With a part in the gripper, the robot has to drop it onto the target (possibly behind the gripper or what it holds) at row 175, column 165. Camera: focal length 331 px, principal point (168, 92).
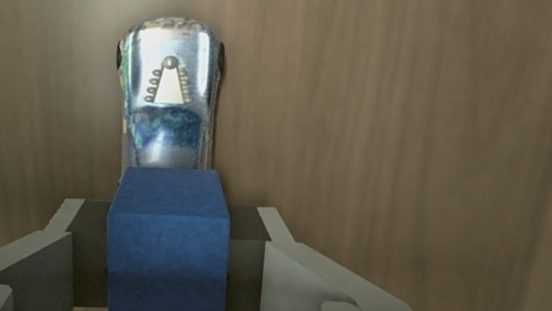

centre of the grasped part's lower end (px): (170, 209)
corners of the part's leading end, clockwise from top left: (126, 165), (217, 169), (212, 251), (125, 247)
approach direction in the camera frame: [0.04, -0.20, 0.98]
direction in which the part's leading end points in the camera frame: [0.03, -0.17, 0.98]
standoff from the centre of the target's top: 8.5 mm
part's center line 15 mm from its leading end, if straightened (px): (168, 244)
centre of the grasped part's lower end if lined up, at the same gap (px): (163, 189)
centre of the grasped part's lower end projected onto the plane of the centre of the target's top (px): (171, 194)
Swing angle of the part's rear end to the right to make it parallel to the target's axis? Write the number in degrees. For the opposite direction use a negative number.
-0.3
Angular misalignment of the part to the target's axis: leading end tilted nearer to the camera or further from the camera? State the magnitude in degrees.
1.8 degrees further
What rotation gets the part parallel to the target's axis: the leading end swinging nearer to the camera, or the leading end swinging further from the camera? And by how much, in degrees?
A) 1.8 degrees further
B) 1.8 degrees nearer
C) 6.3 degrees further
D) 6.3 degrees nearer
B
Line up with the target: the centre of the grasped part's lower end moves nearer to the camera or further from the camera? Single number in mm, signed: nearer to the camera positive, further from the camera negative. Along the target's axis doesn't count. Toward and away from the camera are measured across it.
6.0
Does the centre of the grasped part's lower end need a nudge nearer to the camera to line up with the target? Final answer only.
yes
